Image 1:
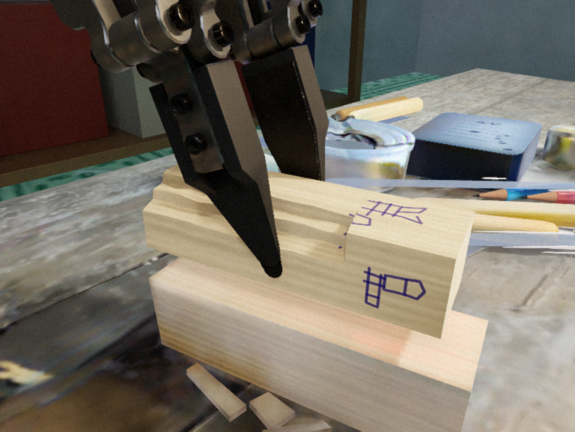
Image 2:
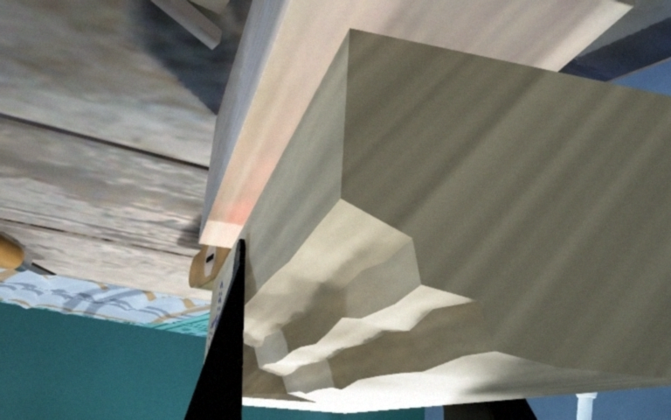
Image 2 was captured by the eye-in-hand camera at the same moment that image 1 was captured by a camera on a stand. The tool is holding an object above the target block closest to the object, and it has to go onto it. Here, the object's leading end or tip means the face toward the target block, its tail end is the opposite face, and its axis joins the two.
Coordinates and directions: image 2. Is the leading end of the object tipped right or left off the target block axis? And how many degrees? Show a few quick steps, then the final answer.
Leading end at [351, 227]
20 mm back along its center line: [342, 366]
If it were straight, that would be at [341, 366]
The difference has a component of 1.2 px right
At about 7.25 px/mm, that's 1.2 / 7.25 = 0.2 mm
Its tail end leans asin(0.2 / 20) = 1° that way, so its leading end points left
So: left, 1°
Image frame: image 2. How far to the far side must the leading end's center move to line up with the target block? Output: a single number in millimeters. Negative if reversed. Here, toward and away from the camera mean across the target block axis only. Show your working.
Image 2: leading end at [351, 227], target block at [330, 174]
Image 1: leading end at [294, 263], target block at [306, 297]
Let g be the gap along the axis, d the offset away from image 2's camera, and s the offset to the right in image 2
s ≈ 3.8 mm
In image 2 it looks 7.6 mm out along the axis: 0.93 g + 0.37 d - 0.01 s = 7.6
In image 1 it looks -4.2 mm across the axis (right is positive): 0.98 d + 0.19 s = -4.2
Solving: g = 10.2 mm, d = -5.0 mm
So: 5.0
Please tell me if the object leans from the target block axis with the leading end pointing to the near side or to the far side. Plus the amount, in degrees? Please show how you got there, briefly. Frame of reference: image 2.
If it were straight, the object would be seen about 73° from end-on
It's seen about 73° from end-on
Its tail end leans 73 - 73 = 0°
So: 0°
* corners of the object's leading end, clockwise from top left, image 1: [146, 246], [200, 213], [460, 281], [440, 339]
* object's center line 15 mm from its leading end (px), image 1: [295, 222]
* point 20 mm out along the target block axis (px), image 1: [307, 244]
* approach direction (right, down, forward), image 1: [0.00, 0.90, 0.44]
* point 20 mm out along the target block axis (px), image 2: [320, 298]
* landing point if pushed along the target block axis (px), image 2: [355, 163]
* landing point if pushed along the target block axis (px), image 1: [294, 288]
